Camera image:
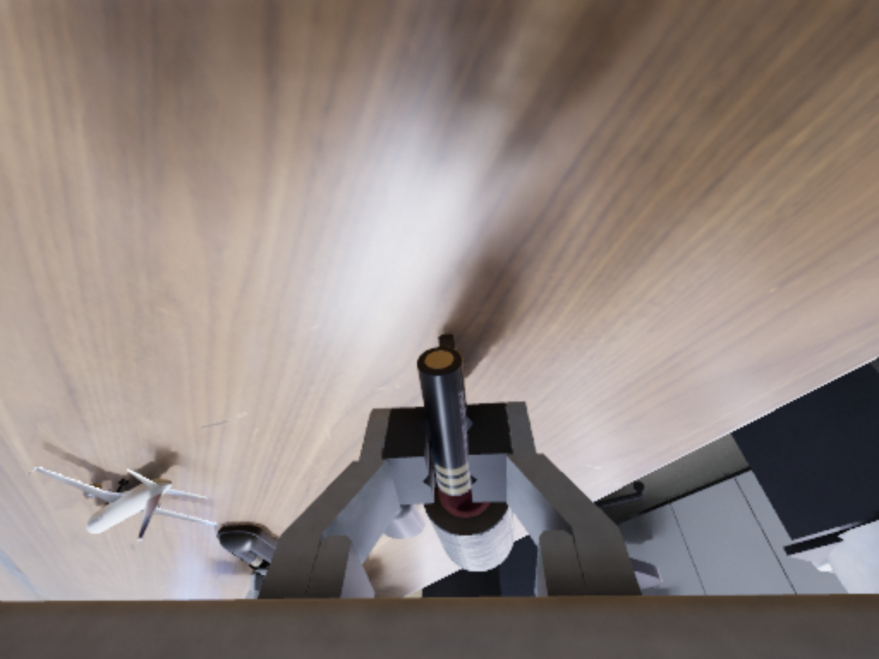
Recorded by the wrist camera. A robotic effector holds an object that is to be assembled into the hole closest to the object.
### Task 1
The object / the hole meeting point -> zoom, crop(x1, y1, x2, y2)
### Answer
crop(340, 340, 580, 580)
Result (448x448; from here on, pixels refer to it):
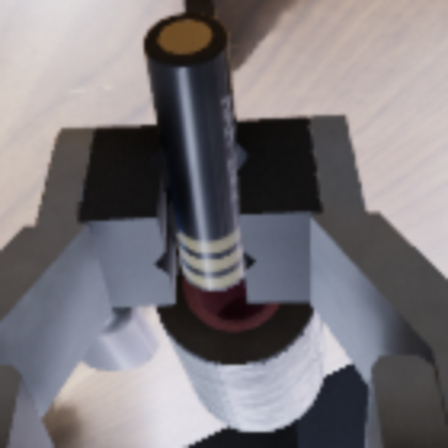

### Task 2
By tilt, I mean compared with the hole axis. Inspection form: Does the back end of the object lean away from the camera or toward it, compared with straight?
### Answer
The back end leans 9.8° away from the camera.

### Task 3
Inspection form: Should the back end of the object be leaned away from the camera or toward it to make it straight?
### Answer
The back end should be leaned 9.8° toward the camera.

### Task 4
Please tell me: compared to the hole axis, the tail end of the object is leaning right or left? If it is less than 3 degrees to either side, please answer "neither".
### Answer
right

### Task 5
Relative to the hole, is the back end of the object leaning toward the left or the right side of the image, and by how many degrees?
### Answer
Toward the right side, 5.4 degrees

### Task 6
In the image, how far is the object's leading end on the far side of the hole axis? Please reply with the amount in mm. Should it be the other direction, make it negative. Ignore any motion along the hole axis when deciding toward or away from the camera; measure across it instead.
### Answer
-5.8

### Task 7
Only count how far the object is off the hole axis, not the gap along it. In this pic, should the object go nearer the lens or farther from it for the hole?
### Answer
Farther

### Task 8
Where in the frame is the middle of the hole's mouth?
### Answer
(234, 277)

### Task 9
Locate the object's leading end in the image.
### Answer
(215, 266)

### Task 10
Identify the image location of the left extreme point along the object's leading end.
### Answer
(183, 274)

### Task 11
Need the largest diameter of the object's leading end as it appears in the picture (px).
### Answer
67 px

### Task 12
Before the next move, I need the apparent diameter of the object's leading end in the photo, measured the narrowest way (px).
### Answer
59 px

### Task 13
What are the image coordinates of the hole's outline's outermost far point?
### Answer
(223, 238)

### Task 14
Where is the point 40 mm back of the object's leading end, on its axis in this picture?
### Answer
(188, 65)

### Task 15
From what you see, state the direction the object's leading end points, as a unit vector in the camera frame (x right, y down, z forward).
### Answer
[0.11, 0.83, 0.55]

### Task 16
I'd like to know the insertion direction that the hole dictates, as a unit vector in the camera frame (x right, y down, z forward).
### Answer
[0.16, 0.70, 0.69]

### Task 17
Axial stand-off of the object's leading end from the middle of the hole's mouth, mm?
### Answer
18.6 mm

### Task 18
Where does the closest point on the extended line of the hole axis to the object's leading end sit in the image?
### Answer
(221, 227)

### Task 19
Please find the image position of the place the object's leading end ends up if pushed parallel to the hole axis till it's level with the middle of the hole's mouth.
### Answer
(230, 313)
